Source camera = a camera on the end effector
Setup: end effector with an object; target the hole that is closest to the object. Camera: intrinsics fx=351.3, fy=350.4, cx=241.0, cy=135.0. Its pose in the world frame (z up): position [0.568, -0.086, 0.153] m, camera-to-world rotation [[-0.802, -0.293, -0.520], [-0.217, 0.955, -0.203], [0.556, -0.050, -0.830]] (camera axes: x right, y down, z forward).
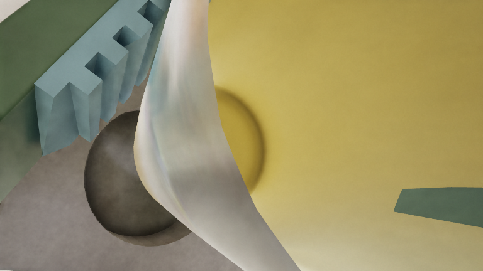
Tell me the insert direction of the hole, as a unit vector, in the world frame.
[0.00, 0.00, -1.00]
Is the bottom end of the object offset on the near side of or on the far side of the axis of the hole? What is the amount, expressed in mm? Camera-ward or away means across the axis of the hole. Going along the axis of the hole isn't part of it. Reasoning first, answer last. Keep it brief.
Leading end at (202,149), hole at (160,174)
Gap along the axis ≈ 8.2 mm
Pushed straight in, it lands at (194,150)
Its miss has a component of 32.9 px to the far side
Scale that way ≈ 2.14 px/mm
Offset = 32.9 / 2.14 = 15.4 mm
So: 15.4 mm to the far side
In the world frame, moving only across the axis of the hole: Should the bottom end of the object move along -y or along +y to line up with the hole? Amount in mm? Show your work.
Move toward the bottom of the picture ≈ 11.3 mm, along [-0.22, 0.97, 0.00]
Move to the far side ≈ -15.4 mm, along [-0.97, -0.22, 0.00]
y: 11.3 × 0.97 + -15.4 × -0.22 = 14.3 mm
So: 14.3 mm +y
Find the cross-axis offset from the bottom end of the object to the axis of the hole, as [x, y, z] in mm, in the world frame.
[12.5, 14.4, 0.0]
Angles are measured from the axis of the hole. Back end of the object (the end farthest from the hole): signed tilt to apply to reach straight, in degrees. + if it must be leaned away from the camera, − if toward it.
14°
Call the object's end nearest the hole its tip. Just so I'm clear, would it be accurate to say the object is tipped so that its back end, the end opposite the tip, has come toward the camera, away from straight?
Yes
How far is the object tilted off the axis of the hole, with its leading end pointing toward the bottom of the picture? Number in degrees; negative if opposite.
2
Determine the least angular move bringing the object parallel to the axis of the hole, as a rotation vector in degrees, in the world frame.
[1, -15, 0]
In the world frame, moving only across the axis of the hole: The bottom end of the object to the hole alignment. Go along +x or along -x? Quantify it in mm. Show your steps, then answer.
Move toward the bottom of the picture ≈ 11.3 mm, along [-0.22, 0.97, 0.00]
Move to the far side ≈ -15.4 mm, along [-0.97, -0.22, 0.00]
x: 11.3 × -0.22 + -15.4 × -0.97 = 12.5 mm
So: 12.5 mm +x
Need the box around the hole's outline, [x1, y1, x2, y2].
[84, 105, 220, 246]
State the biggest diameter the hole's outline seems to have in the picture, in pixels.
142
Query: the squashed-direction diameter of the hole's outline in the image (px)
135
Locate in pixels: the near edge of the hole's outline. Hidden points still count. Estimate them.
(83,174)
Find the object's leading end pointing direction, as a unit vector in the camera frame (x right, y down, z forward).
[-0.33, 0.10, 0.94]
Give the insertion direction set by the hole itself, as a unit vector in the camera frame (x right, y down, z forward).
[-0.56, 0.05, 0.83]
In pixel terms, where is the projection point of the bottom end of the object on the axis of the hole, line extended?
(167,175)
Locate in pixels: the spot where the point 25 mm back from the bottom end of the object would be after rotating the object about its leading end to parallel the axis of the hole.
(234,148)
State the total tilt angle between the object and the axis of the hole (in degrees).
15
